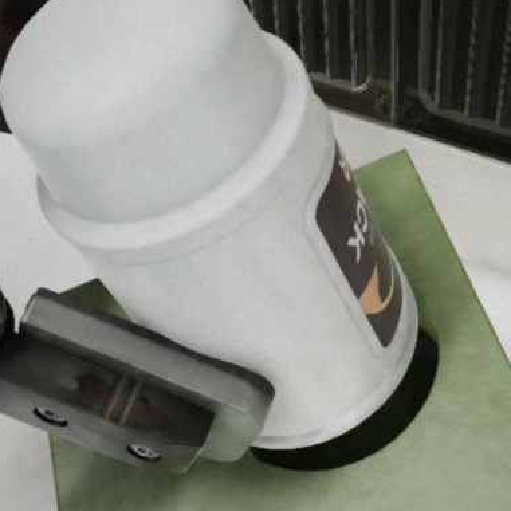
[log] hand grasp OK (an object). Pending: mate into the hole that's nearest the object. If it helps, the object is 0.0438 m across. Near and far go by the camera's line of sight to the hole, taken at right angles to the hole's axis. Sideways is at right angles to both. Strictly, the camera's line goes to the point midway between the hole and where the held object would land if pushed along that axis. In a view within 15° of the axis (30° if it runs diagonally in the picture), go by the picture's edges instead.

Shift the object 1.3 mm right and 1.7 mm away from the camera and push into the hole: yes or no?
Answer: No. That move goes the wrong way. Tilt the object's rear end 6° towards the camera, pivoting on its leading end. Shift the object 1.3 mm right and 1.7 mm towards the camera. Then guide it straight in.
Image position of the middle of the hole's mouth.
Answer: [317, 354]
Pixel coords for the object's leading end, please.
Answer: [300, 339]
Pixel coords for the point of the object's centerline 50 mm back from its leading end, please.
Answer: [171, 148]
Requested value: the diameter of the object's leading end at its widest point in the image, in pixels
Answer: 241 px
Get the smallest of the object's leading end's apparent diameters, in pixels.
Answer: 194 px
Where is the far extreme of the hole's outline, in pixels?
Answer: [267, 271]
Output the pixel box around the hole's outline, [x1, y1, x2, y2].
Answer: [205, 252, 438, 470]
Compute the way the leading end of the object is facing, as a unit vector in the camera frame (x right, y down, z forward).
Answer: [0.34, 0.50, 0.80]
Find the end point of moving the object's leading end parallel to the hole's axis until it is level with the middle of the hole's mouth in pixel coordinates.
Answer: [307, 351]
